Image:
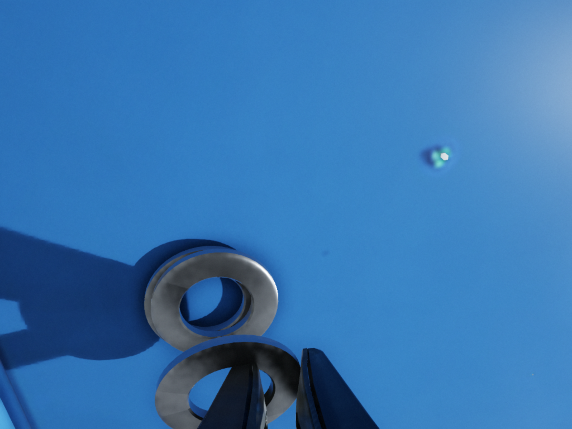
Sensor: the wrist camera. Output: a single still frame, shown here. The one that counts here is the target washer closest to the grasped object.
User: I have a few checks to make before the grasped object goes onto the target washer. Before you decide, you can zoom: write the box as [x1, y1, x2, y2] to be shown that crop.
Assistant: [100, 179, 350, 429]
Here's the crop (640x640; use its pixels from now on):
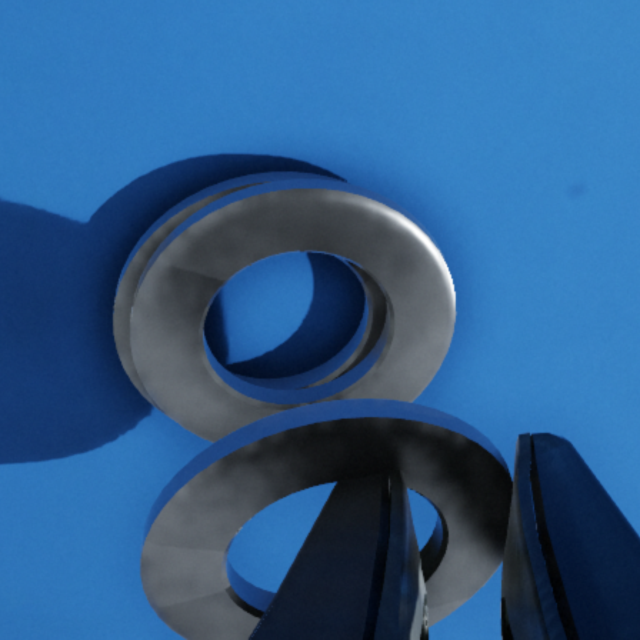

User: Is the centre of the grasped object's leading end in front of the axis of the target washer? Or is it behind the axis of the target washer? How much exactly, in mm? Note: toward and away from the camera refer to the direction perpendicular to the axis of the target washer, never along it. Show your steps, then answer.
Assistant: Leading end at (332, 527), target washer at (298, 333)
Gap along the axis ≈ 18.2 mm
Pushed straight on, it lands at (312, 382)
Its miss has a component of 50.6 px away from the viewer
Scale that way ≈ 8.55 px/mm
Offset = 50.6 / 8.55 = 5.9 mm
So: behind, 5.9 mm

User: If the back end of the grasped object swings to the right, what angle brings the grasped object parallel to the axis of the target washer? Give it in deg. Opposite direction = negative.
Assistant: 0

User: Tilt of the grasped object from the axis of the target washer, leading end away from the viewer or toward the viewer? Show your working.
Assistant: If it were straight, the grasped object would be seen about 46° from end-on
It's seen about 53° from end-on
Its back end leans 53 - 46 = 7° away from the viewer, so its leading end points toward the viewer
So: toward
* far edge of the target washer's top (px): (315, 456)
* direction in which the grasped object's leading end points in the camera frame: [-0.22, -0.54, 0.81]
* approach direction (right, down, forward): [-0.21, -0.43, 0.88]
